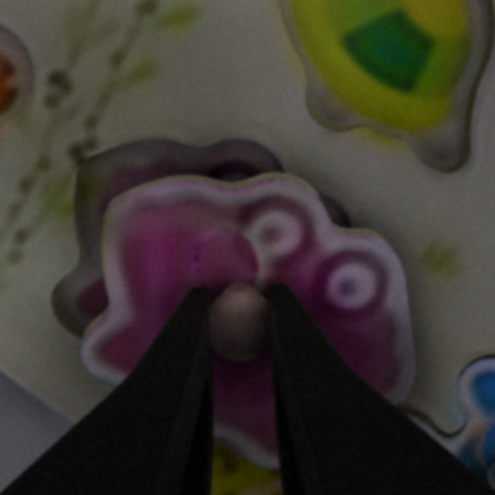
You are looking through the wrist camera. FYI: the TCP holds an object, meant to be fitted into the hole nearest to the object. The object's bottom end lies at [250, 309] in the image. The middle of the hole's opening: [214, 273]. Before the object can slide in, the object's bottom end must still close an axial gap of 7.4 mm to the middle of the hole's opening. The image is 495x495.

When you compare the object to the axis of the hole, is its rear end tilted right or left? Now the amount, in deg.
right, 1 degree
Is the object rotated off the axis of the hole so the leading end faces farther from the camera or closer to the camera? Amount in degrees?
closer, 5 degrees
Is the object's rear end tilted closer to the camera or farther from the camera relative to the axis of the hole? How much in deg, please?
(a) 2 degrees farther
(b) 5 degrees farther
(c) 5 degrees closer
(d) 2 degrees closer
b
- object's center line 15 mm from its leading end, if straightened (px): [253, 345]
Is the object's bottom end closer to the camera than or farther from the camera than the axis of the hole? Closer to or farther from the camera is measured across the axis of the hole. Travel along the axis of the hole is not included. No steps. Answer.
farther
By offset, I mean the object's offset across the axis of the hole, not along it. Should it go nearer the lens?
Yes
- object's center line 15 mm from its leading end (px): [254, 353]
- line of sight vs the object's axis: 28 degrees
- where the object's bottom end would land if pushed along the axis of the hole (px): [249, 294]
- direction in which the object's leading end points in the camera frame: [-0.04, -0.19, 0.98]
